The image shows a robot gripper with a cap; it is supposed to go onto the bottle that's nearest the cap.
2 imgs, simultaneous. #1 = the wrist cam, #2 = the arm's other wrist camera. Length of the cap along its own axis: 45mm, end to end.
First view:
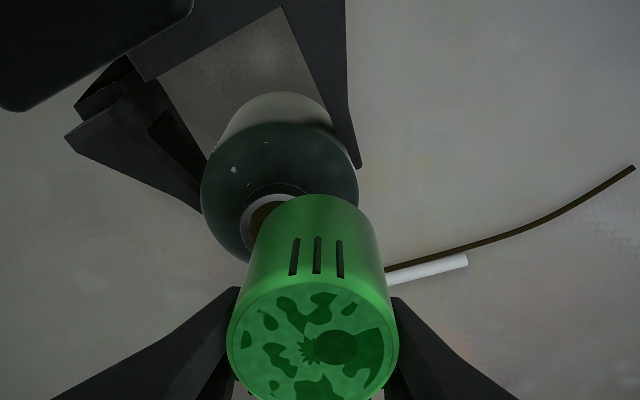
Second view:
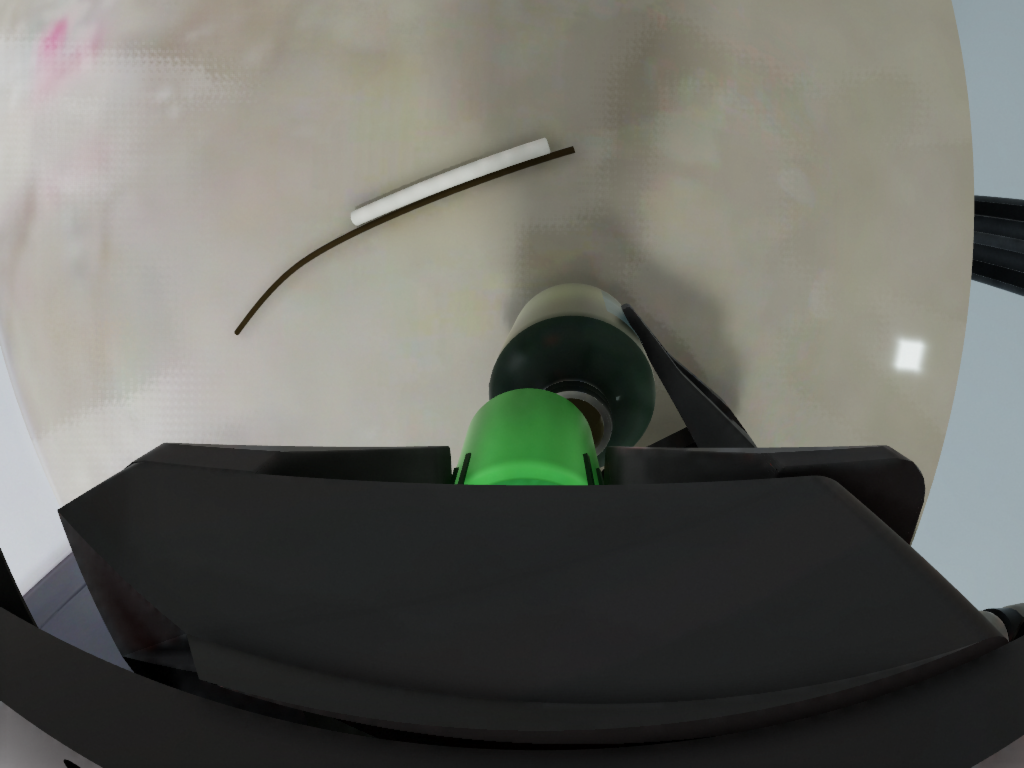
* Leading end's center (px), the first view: (317, 249)
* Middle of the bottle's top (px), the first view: (279, 231)
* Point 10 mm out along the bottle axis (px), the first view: (278, 245)
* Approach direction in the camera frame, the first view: [-0.06, -0.37, 0.93]
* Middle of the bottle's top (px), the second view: (570, 430)
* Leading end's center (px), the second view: (529, 447)
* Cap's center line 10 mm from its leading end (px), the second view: (528, 464)
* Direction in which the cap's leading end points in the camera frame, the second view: [0.05, -0.34, 0.94]
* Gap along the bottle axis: 12.3 mm
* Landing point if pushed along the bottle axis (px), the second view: (532, 429)
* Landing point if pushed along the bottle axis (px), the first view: (314, 231)

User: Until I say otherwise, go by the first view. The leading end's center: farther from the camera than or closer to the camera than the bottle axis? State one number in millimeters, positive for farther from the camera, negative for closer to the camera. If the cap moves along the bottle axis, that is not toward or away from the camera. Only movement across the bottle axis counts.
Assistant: 0.8

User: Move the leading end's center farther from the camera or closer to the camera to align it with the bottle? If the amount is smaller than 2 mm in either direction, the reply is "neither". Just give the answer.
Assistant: neither

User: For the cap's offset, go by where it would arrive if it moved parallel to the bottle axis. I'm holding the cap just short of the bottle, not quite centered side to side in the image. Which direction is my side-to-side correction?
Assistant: Leftward.

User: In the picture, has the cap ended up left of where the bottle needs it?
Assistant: No

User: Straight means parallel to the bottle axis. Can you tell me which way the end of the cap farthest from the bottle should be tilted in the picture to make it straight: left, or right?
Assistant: Right

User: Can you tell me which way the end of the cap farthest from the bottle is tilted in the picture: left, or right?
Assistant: Left

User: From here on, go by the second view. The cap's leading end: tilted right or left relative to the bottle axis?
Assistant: Left

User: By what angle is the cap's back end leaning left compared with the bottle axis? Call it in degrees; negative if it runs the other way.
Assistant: -5
